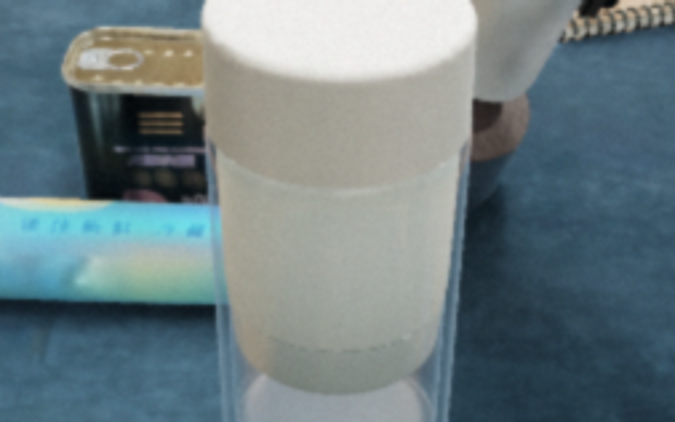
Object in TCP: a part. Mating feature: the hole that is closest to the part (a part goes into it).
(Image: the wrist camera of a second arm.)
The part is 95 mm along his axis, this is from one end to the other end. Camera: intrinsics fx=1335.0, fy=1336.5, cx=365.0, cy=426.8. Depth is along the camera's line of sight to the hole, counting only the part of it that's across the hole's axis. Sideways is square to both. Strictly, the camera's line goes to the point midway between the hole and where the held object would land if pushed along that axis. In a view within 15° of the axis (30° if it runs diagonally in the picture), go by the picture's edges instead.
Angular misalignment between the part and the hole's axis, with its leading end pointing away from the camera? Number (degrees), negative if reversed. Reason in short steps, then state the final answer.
If it were straight, the part would be seen about 47° from end-on
It's seen about 39° from end-on
Its back end leans 47 - 39 = 8° closer to the camera, so its leading end points farther from the camera
Final answer: 8
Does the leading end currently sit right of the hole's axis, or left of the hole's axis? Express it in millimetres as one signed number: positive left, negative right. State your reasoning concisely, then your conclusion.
Leading end at (488, 60), hole at (453, 94)
Gap along the axis ≈ 29.7 mm
Pushed straight in, it lands at (466, 101)
Its miss has a component of 14.8 px right
Scale that way ≈ 2.07 px/mm
Offset = 14.8 / 2.07 = 7.1 mm
Final answer: -7.1
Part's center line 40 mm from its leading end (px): (516, 6)
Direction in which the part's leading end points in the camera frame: [-0.23, 0.33, 0.92]
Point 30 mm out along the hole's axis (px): (475, 52)
